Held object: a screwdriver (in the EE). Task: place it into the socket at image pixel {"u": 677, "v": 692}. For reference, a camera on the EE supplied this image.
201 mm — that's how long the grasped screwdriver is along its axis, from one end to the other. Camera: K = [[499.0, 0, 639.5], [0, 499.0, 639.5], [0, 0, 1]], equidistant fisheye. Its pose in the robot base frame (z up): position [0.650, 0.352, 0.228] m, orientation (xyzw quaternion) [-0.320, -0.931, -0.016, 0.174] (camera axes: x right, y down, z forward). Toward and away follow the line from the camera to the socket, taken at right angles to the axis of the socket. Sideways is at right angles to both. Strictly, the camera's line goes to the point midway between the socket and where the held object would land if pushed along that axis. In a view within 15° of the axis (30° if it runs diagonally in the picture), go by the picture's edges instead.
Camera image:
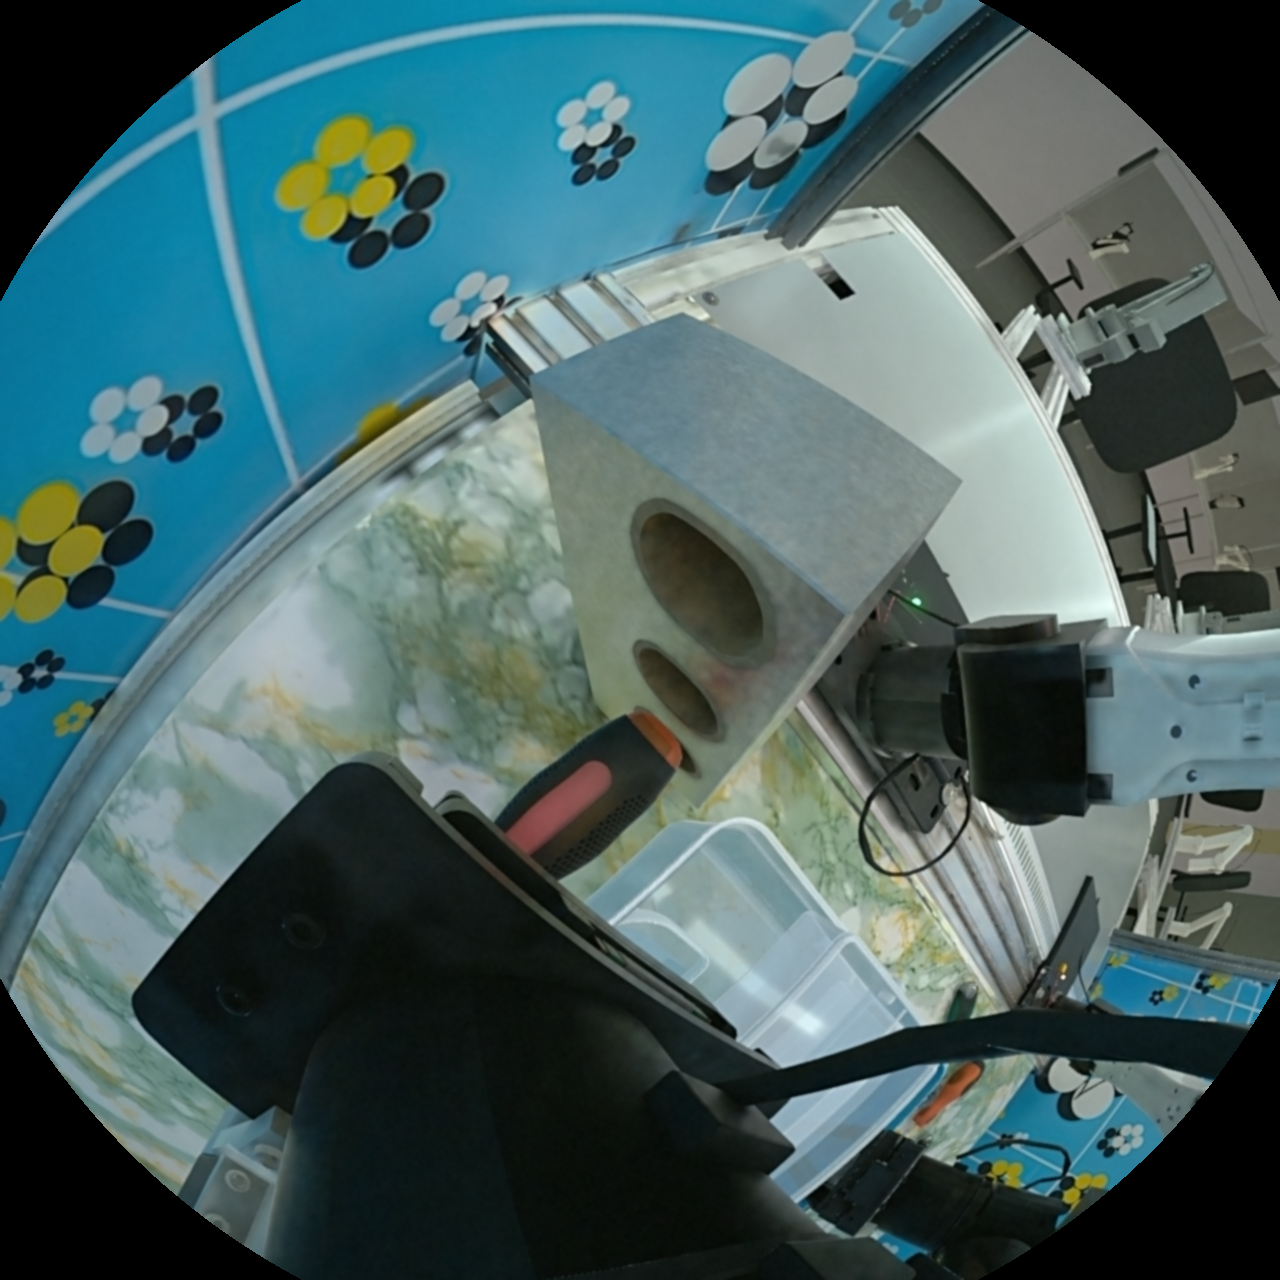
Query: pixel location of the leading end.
(667, 727)
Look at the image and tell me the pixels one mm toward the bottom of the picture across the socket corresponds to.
3.8
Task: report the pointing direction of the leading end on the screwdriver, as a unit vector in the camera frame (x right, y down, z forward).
[0.75, -0.66, 0.11]
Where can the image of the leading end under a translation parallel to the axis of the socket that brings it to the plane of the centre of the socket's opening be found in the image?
(676, 719)
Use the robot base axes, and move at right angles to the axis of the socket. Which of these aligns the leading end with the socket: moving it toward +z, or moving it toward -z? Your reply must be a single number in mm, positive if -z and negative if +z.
-16
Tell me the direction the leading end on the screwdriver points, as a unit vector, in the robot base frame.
[-0.98, -0.07, 0.20]
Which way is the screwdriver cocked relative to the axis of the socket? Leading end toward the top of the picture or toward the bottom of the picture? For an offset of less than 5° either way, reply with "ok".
ok
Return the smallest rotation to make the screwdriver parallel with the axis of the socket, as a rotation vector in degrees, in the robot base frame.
[0, -12, -4]
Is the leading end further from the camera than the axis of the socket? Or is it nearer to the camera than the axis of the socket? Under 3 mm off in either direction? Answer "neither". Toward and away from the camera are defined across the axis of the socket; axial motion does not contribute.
Further
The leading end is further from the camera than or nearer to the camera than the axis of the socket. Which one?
Further
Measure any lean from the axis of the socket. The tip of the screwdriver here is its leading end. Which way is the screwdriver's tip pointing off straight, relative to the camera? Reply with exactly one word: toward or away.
toward
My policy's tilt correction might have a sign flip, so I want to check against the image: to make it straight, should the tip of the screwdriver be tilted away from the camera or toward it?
The tip should be tilted away from the camera.
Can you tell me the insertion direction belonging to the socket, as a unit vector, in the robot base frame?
[-1.00, 0.00, 0.00]
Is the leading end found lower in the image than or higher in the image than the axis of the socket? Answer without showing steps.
Lower
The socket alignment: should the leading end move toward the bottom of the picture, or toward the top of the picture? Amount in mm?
Up, 5 mm
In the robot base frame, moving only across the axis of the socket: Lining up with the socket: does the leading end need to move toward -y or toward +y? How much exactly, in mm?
-y, 11 mm
